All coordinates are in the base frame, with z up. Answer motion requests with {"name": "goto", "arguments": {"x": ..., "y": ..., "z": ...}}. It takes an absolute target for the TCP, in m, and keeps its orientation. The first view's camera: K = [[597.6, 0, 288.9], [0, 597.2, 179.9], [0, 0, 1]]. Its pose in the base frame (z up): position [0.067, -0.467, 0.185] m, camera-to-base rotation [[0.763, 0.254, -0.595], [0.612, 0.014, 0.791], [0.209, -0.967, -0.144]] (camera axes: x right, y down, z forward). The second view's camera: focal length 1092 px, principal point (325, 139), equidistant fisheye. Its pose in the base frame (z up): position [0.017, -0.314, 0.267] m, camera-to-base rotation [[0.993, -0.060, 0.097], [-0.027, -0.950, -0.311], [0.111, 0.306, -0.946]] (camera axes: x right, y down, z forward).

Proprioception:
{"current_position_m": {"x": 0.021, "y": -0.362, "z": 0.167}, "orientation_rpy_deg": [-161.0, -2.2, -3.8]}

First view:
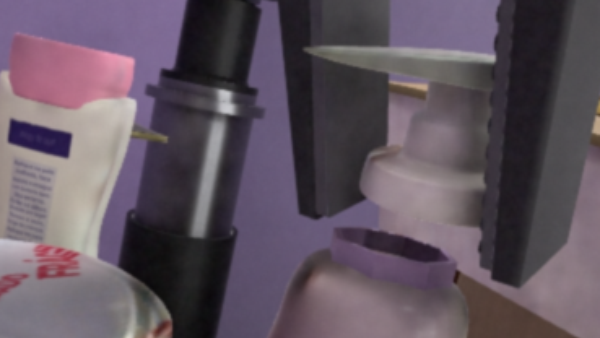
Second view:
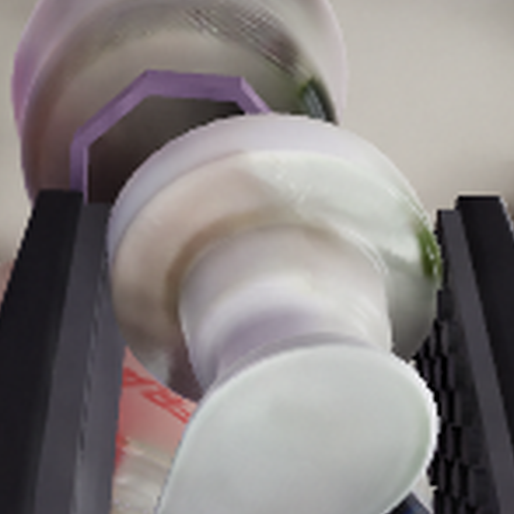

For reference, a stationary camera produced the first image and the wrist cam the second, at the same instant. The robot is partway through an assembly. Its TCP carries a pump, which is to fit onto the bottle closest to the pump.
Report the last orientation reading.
[-161.0, -2.2, -3.8]
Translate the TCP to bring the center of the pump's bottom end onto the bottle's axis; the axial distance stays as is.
{"name": "goto", "arguments": {"x": 0.013, "y": -0.360, "z": 0.167}}
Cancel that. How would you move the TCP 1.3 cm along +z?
{"name": "goto", "arguments": {"x": 0.021, "y": -0.362, "z": 0.180}}
